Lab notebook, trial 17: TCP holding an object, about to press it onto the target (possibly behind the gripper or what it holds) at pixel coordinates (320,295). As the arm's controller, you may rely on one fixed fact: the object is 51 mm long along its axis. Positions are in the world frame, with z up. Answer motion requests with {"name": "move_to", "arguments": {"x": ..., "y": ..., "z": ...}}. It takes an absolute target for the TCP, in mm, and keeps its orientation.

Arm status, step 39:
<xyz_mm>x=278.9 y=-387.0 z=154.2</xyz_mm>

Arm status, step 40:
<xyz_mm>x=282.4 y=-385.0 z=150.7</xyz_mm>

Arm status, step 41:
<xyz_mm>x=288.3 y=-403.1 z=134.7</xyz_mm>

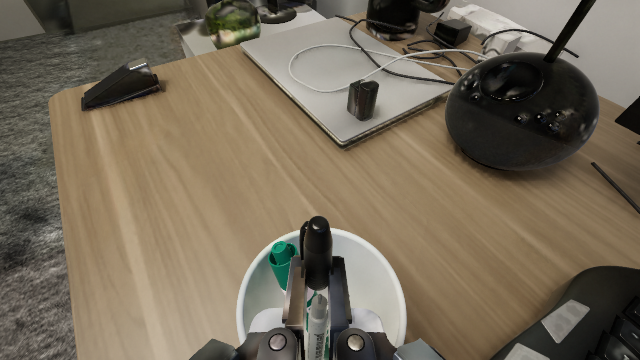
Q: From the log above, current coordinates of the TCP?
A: x=288.3 y=-403.1 z=134.7
